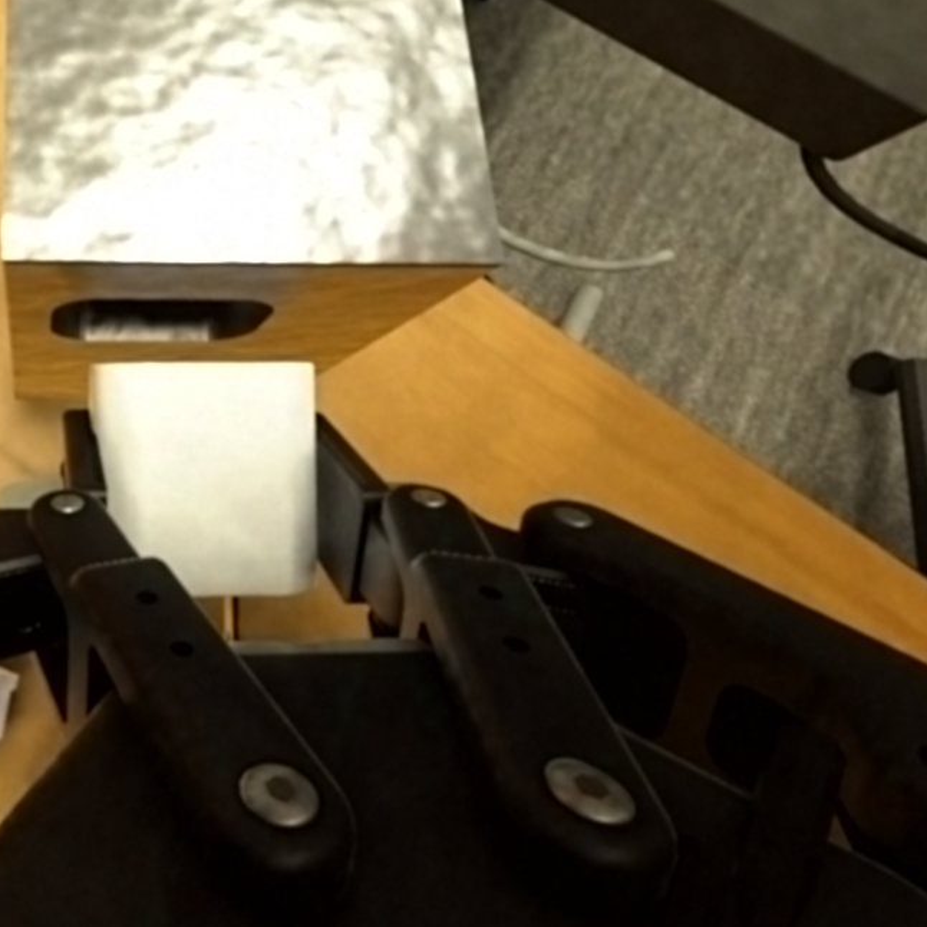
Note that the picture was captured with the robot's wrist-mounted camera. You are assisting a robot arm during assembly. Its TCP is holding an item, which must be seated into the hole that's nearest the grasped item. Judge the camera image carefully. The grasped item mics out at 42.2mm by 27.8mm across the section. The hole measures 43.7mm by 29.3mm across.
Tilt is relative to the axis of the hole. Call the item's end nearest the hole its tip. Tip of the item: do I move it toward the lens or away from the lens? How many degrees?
Away from the lens, 13.1°

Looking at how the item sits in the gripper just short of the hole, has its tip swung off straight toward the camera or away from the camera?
Its tip has swung 13.1° toward the camera.

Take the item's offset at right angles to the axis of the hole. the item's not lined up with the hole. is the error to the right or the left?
to the right

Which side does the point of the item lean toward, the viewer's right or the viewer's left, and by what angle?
The viewer's right, 2.1°

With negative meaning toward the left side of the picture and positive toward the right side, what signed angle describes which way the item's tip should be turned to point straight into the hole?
-2.1°

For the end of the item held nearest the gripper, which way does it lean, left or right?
left
